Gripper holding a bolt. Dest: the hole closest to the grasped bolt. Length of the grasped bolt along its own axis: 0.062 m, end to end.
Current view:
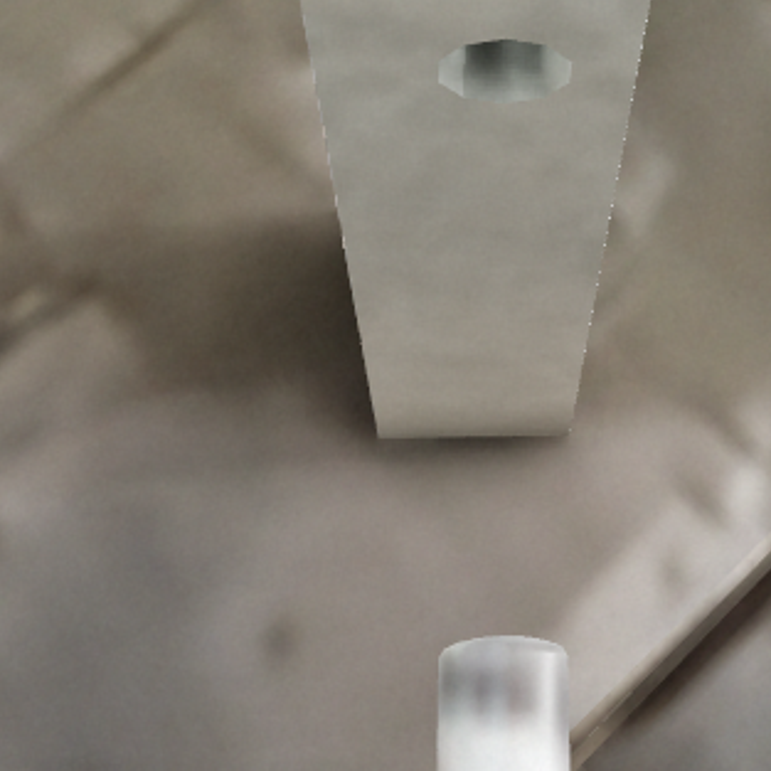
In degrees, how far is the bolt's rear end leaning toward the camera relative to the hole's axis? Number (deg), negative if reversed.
-5

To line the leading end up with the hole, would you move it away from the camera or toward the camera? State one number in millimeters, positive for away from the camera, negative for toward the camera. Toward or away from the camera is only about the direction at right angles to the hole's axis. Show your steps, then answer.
Leading end at (502,636), hole at (504,72)
Gap along the axis ≈ 27.6 mm
Pushed straight in, it lands at (501,126)
Its miss has a component of 53.9 px away from the camera
Scale that way ≈ 8.12 px/mm
Offset = 53.9 / 8.12 = 6.6 mm
Answer: -6.6

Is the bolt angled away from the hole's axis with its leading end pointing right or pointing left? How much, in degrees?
0°
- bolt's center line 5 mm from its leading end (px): (502,749)
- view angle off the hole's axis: 62°
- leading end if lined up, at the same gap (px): (506,611)
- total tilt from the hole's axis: 5°
